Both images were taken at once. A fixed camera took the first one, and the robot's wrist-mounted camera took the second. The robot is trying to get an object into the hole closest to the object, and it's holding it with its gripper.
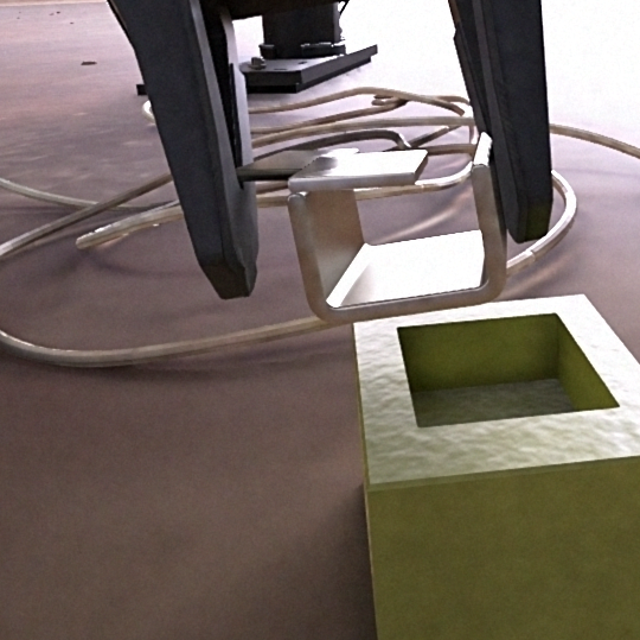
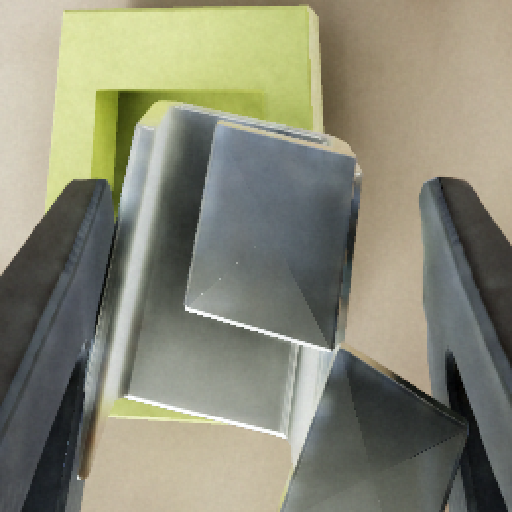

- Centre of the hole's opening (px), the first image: (496, 362)
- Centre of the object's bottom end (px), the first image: (422, 280)
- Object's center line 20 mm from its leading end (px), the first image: (397, 145)
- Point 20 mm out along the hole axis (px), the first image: (492, 233)
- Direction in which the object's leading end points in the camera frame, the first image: [0.18, 0.97, 0.18]
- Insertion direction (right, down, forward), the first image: [0.05, 0.96, 0.27]
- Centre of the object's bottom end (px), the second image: (229, 254)
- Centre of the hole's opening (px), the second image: (175, 214)
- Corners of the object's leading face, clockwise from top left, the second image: (164, 98), (340, 136), (303, 432), (107, 383)
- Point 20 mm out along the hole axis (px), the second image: (138, 245)
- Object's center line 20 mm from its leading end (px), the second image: (219, 327)
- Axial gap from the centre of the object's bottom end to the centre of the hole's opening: 0.013 m
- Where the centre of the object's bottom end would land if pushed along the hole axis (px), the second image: (243, 232)
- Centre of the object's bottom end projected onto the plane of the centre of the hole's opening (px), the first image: (426, 363)
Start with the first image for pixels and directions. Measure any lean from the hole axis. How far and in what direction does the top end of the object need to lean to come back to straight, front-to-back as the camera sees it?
5° toward the camera
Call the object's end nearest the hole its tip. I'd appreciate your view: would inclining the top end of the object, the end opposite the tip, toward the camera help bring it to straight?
Yes
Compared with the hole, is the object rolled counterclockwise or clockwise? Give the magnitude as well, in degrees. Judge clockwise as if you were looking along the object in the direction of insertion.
Clockwise, 11°
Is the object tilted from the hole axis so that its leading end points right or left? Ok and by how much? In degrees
Right, 7°
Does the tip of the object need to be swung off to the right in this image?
No.
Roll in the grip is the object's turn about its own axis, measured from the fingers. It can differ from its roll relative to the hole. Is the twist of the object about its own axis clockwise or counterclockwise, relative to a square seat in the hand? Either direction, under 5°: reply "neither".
Clockwise
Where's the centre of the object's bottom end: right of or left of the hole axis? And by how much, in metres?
Left, 0.010 m
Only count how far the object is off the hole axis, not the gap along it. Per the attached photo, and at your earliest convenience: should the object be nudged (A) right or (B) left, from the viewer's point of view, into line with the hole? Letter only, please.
A
